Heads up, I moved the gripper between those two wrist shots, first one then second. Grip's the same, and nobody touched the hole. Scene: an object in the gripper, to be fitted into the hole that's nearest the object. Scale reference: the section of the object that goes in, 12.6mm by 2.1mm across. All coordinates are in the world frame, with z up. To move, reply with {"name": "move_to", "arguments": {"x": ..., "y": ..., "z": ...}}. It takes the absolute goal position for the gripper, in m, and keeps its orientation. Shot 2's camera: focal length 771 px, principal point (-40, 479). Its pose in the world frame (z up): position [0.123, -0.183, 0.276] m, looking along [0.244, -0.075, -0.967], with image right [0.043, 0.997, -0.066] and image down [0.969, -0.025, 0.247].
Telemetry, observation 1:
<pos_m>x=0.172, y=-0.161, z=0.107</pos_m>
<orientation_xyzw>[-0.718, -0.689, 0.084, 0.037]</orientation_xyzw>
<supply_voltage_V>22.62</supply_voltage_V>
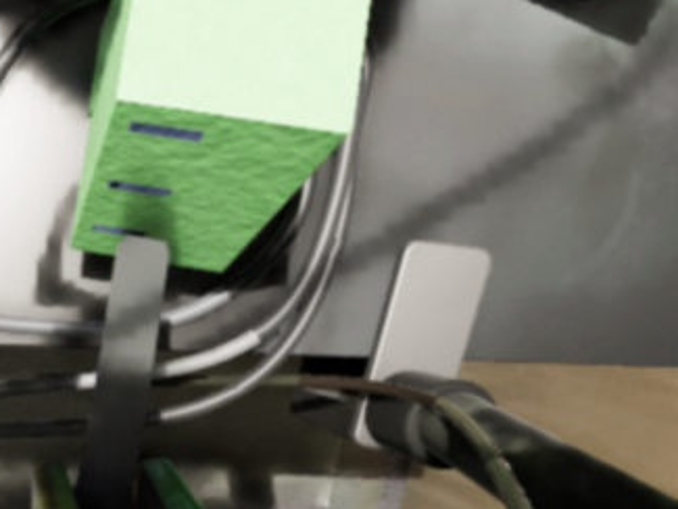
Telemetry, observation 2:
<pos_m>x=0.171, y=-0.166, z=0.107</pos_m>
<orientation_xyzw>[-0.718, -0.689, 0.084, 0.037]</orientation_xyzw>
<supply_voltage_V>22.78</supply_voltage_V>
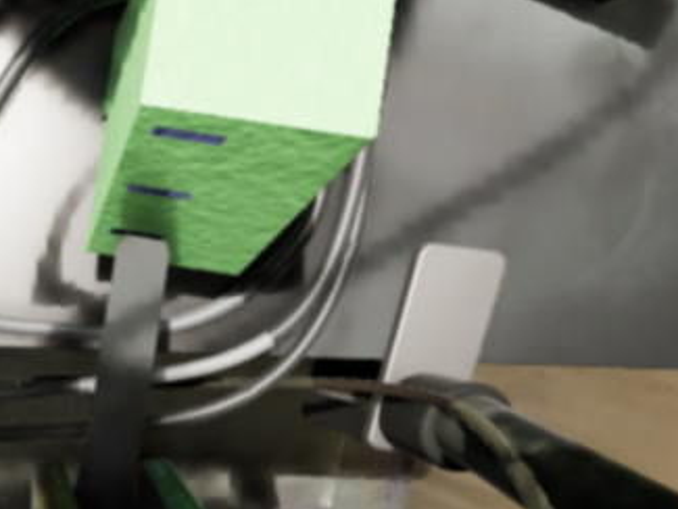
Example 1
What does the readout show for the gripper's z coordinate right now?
0.107 m

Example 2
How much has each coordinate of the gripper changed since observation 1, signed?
x=-0.001, y=-0.005, z=0.000

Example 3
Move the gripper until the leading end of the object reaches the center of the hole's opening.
{"name": "move_to", "arguments": {"x": 0.160, "y": -0.162, "z": 0.099}}
